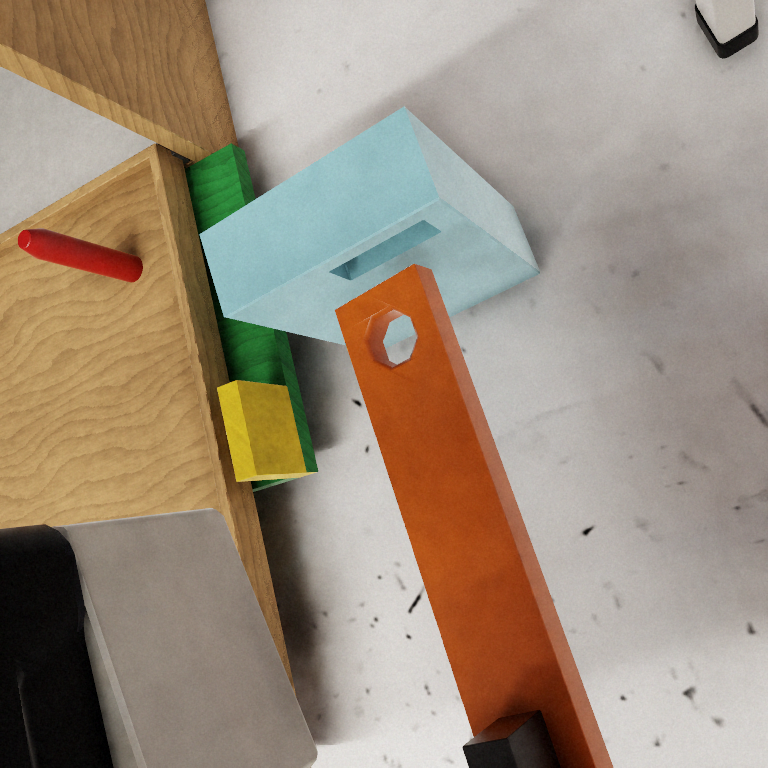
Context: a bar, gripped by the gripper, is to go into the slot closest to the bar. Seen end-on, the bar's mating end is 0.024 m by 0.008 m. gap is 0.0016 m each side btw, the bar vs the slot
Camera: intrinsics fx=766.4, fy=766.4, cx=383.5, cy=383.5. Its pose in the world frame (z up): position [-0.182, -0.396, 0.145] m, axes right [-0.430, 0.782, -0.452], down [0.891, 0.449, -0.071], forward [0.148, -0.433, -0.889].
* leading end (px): x=382, y=289
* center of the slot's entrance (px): x=385, y=251
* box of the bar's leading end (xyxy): [333, 262, 431, 313]
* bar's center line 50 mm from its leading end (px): x=452, y=492
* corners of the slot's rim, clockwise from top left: x=328, y=272, x=423, y=219, x=442, y=231, x=350, y=280
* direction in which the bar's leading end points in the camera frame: [-0.31, -0.92, 0.24]
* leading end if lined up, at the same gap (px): x=399, y=291
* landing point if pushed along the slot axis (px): x=367, y=248
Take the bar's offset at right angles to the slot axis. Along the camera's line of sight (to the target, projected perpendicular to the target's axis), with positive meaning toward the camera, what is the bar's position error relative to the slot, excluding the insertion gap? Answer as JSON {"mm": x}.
{"mm": 5.4}
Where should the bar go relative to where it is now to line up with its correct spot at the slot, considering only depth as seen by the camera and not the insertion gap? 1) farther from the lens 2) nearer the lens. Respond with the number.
1
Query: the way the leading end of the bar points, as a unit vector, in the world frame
[-0.65, -0.76, -0.01]
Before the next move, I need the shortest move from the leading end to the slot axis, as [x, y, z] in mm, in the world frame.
[-1.2, 1.0, -6.3]
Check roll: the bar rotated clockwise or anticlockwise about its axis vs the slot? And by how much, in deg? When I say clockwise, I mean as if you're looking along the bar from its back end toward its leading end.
anticlockwise, 6°
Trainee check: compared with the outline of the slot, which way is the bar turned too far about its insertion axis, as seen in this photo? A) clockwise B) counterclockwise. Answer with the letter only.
B
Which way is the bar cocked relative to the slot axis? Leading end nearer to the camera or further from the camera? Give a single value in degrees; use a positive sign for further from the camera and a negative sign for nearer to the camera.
+1
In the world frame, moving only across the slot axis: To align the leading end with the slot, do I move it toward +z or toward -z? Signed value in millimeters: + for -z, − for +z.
+6.3
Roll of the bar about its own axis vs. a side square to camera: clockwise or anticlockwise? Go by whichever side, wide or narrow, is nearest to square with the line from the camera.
anticlockwise
